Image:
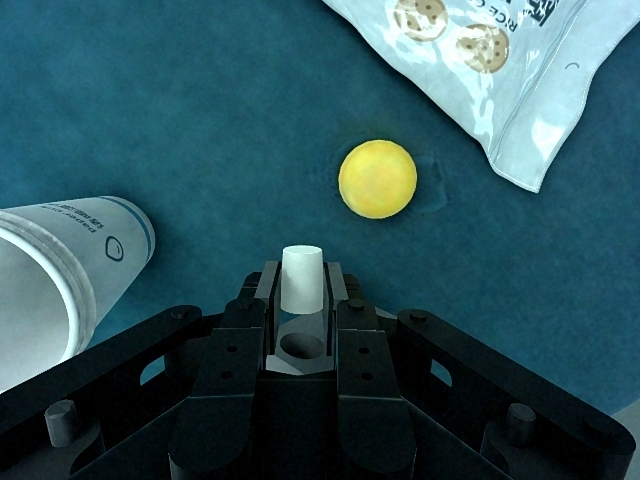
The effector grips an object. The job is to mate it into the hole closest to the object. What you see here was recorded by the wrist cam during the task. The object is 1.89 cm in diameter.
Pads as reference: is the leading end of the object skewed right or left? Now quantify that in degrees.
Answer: 0°
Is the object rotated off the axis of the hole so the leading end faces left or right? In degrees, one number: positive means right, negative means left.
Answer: 9
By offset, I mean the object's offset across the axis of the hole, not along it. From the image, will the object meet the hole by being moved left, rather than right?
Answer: No
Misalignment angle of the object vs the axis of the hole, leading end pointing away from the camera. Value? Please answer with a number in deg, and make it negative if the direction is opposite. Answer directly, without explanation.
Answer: -5
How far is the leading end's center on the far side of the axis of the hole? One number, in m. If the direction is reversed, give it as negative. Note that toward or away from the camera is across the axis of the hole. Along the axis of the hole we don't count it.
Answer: -0.018
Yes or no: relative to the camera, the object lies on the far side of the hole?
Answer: No
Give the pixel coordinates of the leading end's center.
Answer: (301,305)
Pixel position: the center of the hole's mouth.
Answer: (302,345)
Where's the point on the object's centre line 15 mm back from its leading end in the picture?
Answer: (302,271)
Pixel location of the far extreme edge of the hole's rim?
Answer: (304,333)
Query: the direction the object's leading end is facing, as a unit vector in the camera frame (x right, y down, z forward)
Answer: [-0.02, 0.98, 0.19]
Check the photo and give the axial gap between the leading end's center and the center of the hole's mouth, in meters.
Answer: 0.030
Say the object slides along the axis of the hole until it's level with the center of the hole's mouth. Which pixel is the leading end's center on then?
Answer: (291,366)
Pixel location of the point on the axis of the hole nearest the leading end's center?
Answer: (312,289)
